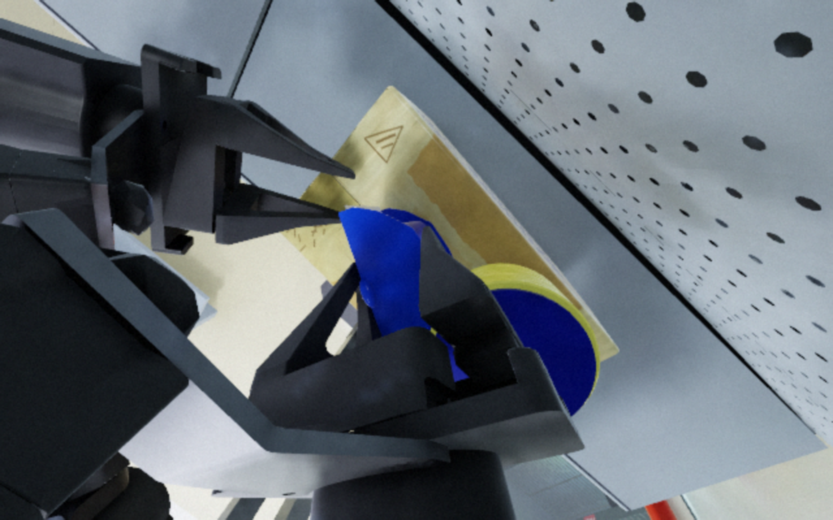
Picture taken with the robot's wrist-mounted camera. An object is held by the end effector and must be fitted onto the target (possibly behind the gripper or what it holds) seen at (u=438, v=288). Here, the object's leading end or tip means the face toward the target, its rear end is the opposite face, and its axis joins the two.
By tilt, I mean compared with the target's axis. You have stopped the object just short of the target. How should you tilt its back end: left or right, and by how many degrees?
Right, 4°

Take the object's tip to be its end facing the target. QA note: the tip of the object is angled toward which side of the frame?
Right

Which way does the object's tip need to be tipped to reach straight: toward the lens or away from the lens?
Toward the lens, by 9°.
